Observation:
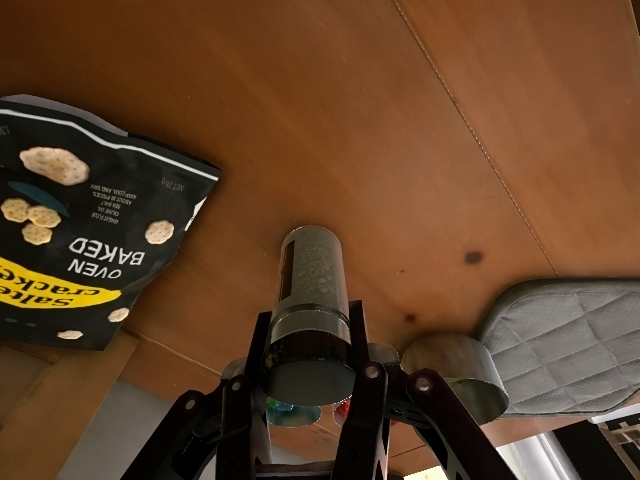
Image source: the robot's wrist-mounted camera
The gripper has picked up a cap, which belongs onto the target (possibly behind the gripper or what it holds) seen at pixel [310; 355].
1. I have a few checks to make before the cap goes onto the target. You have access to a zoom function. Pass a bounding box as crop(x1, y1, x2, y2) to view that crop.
crop(240, 280, 380, 420)
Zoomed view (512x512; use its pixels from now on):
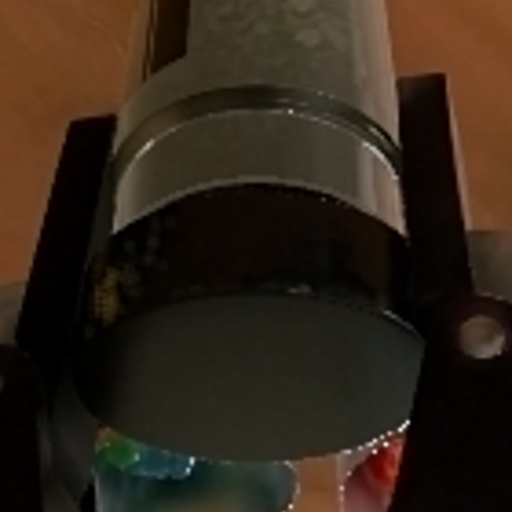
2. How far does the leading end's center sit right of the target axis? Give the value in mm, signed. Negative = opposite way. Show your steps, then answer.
Leading end at (257, 291), target at (258, 274)
Gap along the axis ≈ 4.4 mm
Pushed straight on, it lands at (258, 261)
Its miss has a component of 0.5 px left
Scale that way ≈ 7.48 px/mm
Offset = 0.5 / 7.48 = 0.1 mm
=> -0.1
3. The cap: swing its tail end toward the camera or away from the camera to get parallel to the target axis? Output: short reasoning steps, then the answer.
If it were straight, the cap would be seen about 56° from end-on
It's seen about 61° from end-on
Its tail end leans 61 - 56 = 5° away from the camera, so its leading end points toward the camera
=> Toward
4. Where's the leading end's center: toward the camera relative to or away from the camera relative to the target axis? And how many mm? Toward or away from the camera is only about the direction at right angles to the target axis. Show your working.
Leading end at (257, 291), target at (258, 274)
Gap along the axis ≈ 4.4 mm
Pushed straight on, it lands at (258, 261)
Its miss has a component of 12.9 px toward the camera
Scale that way ≈ 4.57 px/mm
Offset = 12.9 / 4.57 = 2.8 mm
=> Toward, 2.8 mm
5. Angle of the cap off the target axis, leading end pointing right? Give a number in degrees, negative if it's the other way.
0
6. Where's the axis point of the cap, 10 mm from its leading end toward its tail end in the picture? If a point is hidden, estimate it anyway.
(257, 368)
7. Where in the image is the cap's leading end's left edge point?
(84, 291)
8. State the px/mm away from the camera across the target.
4.5
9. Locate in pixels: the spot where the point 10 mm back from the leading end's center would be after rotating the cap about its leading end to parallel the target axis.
(256, 364)
